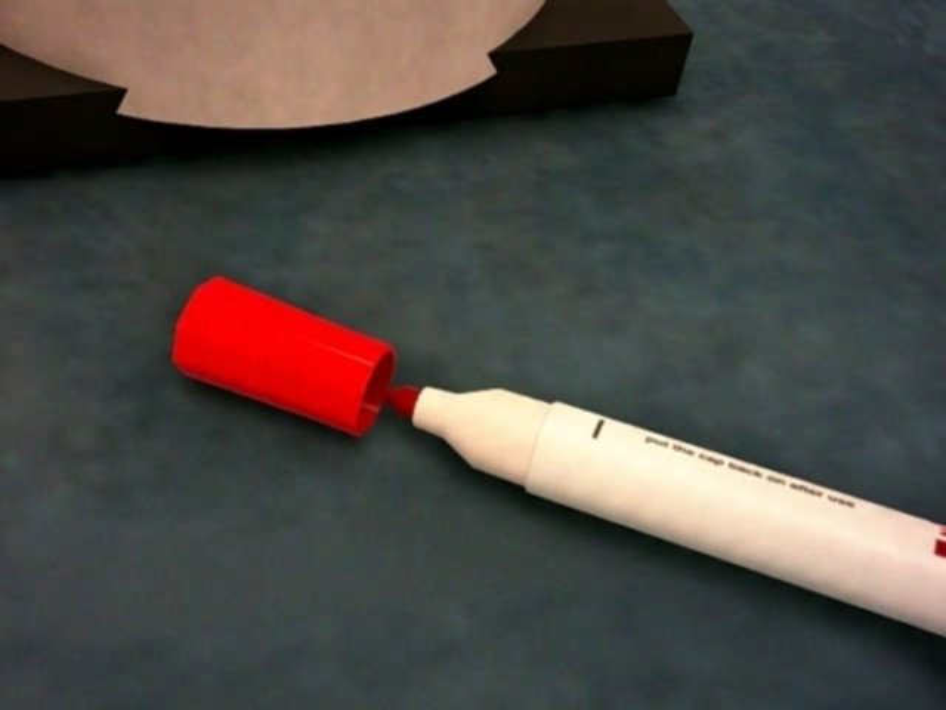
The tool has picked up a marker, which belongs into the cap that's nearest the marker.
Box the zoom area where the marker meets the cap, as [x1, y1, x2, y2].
[290, 240, 570, 520]
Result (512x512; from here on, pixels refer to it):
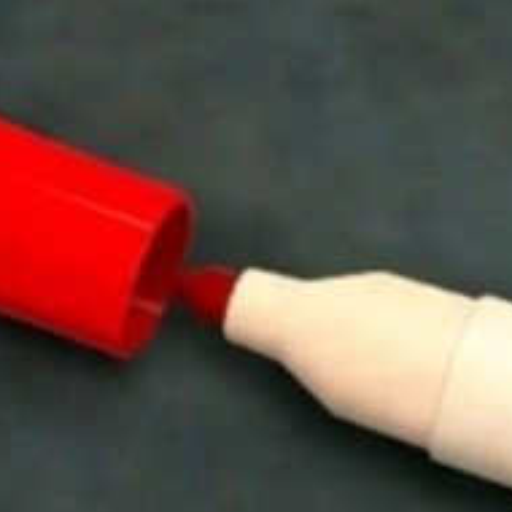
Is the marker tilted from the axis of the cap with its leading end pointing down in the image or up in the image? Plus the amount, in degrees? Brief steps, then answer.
Leading end at (176, 282)
20 mm back along its center line: (391, 354)
If it were straight, that would be at (390, 363)
The difference has a component of 8.9 px up in the image
At about 11.8 px/mm, that's 8.9 / 11.8 = 0.8 mm
Its back end leans asin(0.8 / 20) = 2° that way, so its leading end points down in the image
=> down, 2°
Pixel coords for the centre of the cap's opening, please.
(157, 277)
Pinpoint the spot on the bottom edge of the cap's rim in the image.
(129, 349)
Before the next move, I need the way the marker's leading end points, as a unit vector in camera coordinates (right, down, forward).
[-0.93, -0.29, 0.23]
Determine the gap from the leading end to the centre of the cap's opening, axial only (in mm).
1.8 mm
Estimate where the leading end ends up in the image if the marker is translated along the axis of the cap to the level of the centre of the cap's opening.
(158, 275)
